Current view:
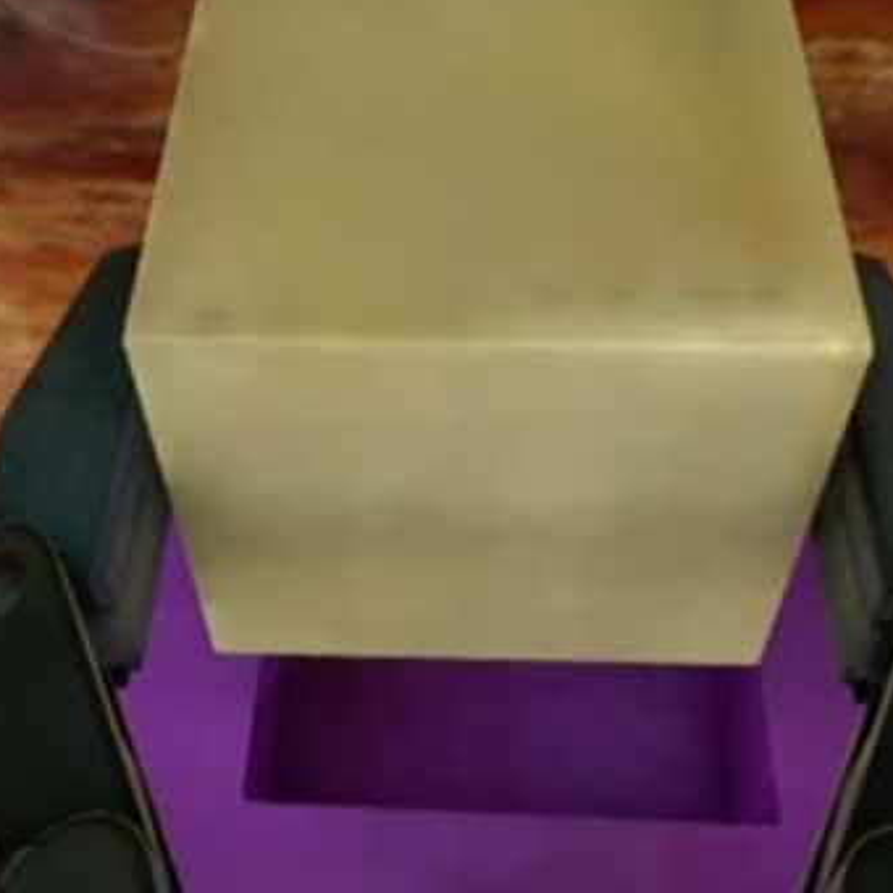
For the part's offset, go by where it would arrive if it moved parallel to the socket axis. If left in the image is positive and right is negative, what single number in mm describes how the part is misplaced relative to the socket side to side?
+5 mm
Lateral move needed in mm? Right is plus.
5 mm
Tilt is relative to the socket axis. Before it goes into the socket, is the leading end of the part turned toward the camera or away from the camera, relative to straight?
away
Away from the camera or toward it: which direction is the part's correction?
Toward the camera.
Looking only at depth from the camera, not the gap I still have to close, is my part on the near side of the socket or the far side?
It's on the far side.
